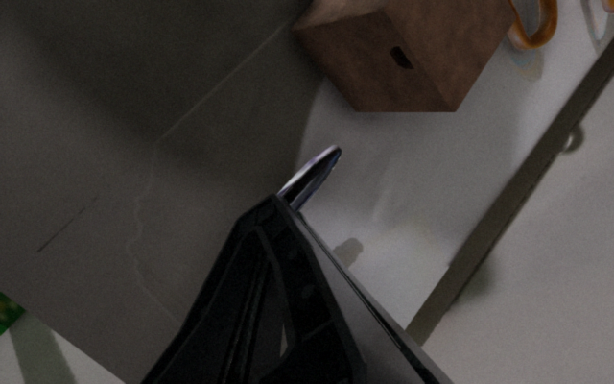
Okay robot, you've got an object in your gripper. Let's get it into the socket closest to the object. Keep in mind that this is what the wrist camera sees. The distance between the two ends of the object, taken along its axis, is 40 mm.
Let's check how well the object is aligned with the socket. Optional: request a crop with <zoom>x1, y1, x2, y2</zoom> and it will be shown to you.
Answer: <zoom>210, 0, 450, 240</zoom>
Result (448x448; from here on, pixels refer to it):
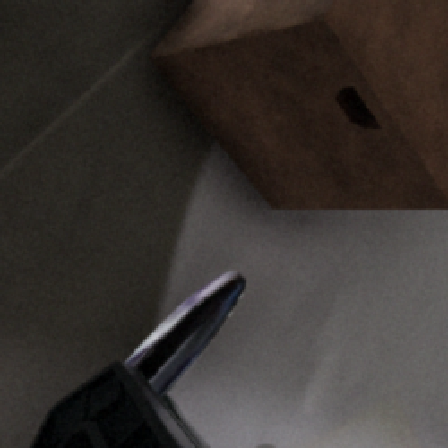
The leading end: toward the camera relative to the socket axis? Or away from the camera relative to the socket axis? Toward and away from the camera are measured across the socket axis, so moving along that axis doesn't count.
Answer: toward
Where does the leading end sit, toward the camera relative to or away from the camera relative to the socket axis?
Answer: toward
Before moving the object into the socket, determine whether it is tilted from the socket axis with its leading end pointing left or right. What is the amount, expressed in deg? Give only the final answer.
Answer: right, 7°
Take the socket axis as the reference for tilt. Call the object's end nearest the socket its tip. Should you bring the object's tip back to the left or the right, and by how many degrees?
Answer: The left, 7°
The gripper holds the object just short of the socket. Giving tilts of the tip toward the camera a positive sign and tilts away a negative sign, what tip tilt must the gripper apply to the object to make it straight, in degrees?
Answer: -12°
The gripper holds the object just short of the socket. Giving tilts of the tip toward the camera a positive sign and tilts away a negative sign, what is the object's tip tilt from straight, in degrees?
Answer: +12°
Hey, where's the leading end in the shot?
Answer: (236, 273)
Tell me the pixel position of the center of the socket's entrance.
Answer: (355, 109)
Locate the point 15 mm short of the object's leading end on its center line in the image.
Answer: (165, 351)
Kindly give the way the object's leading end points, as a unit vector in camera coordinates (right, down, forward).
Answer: [0.67, -0.74, 0.06]
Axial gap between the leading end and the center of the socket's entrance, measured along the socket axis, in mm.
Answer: 33.6 mm
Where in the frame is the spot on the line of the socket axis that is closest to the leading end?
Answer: (235, 278)
